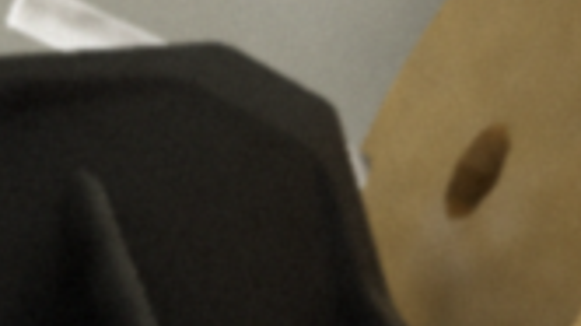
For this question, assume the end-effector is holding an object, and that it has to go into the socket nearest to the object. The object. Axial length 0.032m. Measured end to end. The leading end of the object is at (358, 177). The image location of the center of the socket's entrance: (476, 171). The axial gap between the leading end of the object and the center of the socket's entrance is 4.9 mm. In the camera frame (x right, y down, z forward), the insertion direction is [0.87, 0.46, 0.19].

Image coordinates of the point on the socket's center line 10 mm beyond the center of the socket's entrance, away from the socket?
(366, 114)
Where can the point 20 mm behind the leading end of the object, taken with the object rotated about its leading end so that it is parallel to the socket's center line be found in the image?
(142, 68)
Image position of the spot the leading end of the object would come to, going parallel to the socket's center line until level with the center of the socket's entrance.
(408, 203)
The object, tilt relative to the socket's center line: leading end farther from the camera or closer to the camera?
farther
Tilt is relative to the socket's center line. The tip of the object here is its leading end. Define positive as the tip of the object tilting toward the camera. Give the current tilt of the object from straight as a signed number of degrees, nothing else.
-3
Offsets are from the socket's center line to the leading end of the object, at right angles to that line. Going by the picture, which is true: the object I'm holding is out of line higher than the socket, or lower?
lower
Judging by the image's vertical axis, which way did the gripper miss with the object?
Down
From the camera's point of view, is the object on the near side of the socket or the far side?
The far side.
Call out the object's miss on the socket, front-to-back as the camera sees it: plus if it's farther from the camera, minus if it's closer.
+9.6 mm
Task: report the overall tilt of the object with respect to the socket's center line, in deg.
3
